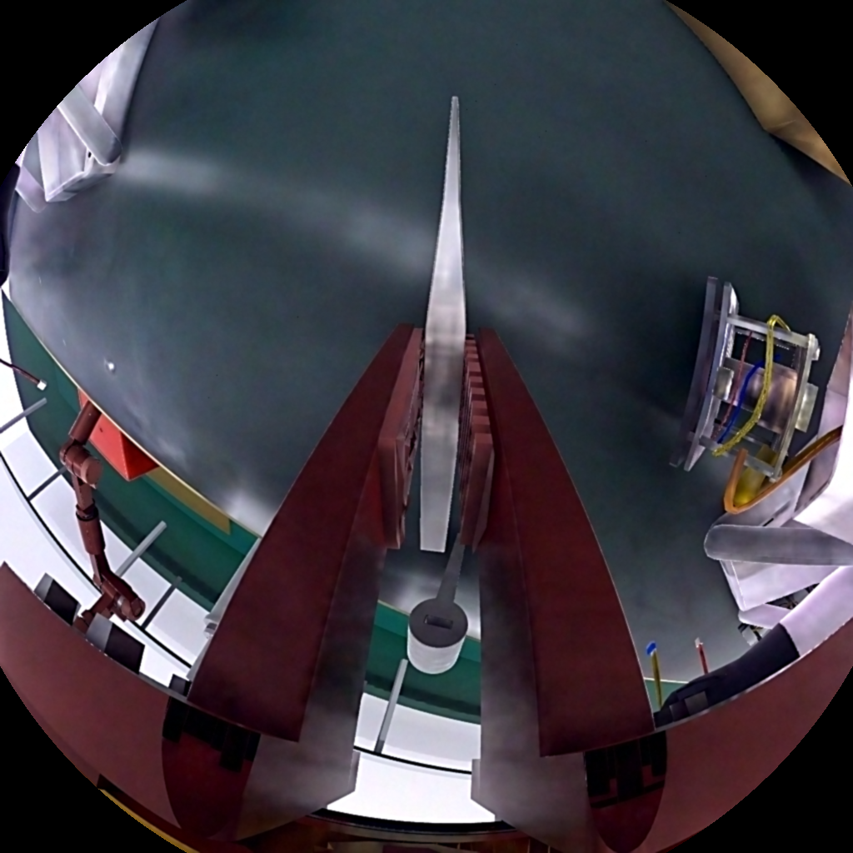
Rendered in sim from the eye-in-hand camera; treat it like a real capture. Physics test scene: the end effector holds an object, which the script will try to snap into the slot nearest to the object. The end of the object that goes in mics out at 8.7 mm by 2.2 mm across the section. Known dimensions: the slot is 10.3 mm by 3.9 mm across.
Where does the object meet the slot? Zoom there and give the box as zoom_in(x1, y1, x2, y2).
zoom_in(290, 440, 500, 650)
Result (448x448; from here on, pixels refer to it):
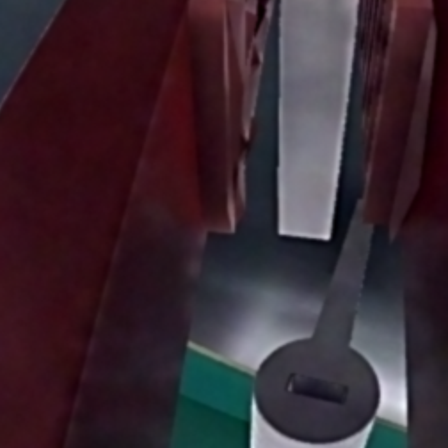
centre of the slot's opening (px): (317, 389)
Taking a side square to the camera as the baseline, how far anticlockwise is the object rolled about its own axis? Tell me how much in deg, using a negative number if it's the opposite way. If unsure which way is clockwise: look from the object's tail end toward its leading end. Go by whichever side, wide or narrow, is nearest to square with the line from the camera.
-3
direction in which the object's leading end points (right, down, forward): [-0.03, 0.83, 0.56]
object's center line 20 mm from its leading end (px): (311, 151)
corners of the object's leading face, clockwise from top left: (279, 224), (331, 230), (329, 240), (278, 233)
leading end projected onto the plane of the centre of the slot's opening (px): (293, 338)
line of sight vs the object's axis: 35°
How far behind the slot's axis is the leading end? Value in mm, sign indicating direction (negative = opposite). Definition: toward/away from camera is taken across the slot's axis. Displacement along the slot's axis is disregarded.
10.8
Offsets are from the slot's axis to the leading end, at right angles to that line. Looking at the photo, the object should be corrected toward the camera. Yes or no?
Yes
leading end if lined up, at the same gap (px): (335, 289)
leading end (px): (304, 232)
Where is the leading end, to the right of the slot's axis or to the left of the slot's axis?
left
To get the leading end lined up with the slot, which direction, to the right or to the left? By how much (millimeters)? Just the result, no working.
5.9 mm right
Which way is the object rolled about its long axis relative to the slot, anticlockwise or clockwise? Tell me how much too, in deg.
8° anticlockwise
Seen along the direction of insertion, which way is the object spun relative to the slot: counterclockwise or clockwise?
It's spun counterclockwise.
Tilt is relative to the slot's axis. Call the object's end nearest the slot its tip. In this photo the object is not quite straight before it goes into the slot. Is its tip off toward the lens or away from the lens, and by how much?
Away from the lens, 4°
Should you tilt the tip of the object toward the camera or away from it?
toward
